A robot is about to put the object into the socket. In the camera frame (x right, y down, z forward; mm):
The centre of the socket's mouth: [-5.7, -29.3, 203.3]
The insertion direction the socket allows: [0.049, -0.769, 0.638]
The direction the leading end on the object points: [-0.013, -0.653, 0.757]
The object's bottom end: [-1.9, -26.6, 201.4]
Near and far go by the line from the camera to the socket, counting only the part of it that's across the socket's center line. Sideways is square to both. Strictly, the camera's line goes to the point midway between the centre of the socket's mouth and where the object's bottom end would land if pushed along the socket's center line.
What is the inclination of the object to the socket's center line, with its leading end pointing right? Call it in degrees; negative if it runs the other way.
-3

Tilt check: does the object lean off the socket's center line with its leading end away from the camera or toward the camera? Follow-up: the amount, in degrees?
10° away

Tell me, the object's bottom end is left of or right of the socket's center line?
right
